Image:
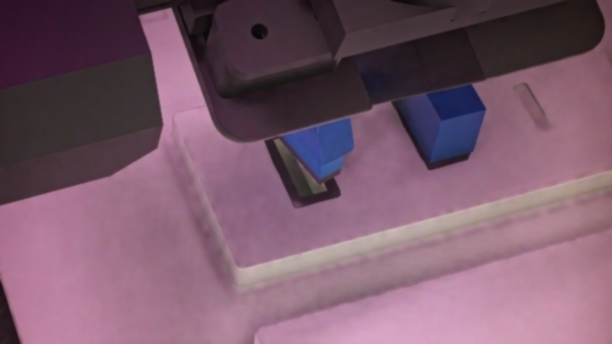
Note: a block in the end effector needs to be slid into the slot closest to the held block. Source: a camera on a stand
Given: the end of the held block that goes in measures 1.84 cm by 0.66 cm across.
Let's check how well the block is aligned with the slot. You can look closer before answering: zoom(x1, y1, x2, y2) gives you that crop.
zoom(230, 70, 370, 210)
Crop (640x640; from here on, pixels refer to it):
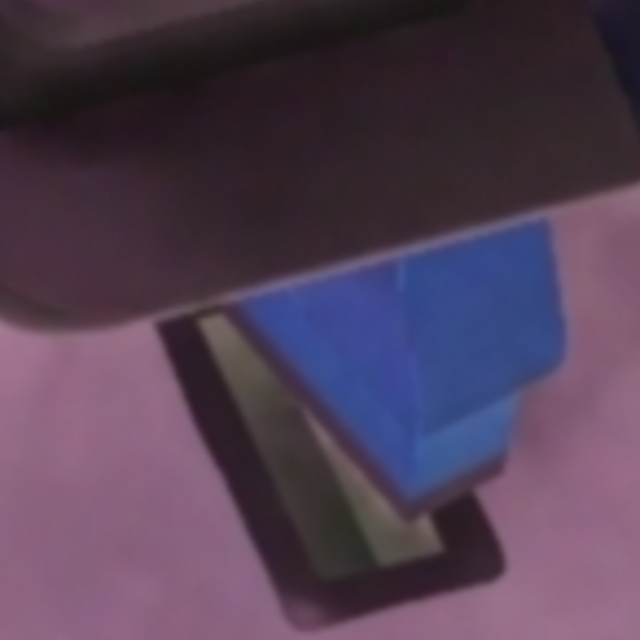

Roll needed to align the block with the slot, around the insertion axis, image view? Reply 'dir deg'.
cw 15

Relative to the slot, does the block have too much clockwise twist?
No.

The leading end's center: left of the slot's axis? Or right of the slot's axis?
right

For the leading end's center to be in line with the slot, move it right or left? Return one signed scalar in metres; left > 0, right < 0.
0.0015

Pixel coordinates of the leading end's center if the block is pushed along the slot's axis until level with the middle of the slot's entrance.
(352, 400)

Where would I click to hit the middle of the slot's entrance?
(320, 428)

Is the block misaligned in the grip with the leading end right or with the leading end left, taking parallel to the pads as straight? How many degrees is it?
left, 1 degree

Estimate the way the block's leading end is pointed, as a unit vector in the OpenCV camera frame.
[-0.09, 0.61, 0.79]

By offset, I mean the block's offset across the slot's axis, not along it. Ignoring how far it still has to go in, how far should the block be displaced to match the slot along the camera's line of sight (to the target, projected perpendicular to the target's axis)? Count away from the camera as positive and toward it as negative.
-2.2 mm

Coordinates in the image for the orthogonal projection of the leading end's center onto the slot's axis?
(322, 411)

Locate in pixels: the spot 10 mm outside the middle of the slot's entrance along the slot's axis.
(337, 310)

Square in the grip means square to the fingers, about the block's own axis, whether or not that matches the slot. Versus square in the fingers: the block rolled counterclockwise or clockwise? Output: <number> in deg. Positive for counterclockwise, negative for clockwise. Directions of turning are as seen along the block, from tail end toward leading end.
13

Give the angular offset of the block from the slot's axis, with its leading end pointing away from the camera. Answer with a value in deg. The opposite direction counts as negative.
0

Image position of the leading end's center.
(354, 383)
